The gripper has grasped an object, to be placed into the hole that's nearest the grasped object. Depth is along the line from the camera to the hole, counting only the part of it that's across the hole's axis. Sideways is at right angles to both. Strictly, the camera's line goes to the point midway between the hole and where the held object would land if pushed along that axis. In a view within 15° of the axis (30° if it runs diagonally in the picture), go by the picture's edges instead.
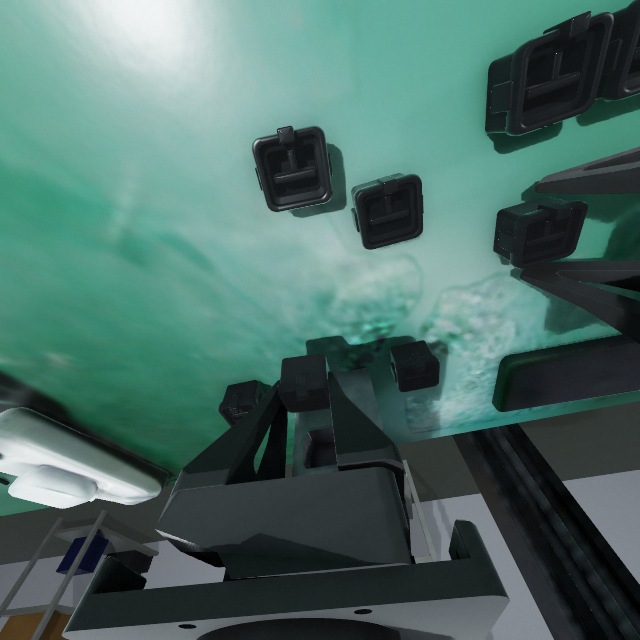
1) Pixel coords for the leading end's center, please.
(311, 394)
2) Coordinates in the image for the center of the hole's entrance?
(328, 445)
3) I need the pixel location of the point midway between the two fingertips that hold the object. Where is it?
(307, 383)
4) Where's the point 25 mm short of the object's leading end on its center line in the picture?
(303, 375)
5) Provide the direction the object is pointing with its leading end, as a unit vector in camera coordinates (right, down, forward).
[0.17, 0.66, 0.73]
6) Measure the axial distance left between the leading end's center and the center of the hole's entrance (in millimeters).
26.5 mm
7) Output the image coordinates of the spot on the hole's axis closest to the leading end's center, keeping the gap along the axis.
(318, 422)
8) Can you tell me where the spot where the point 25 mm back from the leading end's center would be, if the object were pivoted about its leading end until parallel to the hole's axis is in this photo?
(300, 368)
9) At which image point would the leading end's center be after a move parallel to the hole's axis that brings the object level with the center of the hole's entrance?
(321, 417)
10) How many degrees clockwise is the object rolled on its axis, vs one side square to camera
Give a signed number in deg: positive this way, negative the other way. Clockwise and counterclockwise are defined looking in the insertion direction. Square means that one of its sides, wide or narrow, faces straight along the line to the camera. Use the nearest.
21
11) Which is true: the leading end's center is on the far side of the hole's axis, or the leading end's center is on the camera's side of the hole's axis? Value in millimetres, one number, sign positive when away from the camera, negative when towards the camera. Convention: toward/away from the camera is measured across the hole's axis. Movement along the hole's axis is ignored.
21.1
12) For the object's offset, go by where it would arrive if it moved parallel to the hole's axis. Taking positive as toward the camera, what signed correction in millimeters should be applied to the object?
+21.1 mm
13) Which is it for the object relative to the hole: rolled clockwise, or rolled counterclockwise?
clockwise
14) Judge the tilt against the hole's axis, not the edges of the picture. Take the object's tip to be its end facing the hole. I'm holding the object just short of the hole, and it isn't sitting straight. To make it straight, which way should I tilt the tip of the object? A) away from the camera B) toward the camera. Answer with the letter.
B
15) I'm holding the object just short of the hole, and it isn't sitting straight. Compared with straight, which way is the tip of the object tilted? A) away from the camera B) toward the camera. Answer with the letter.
A
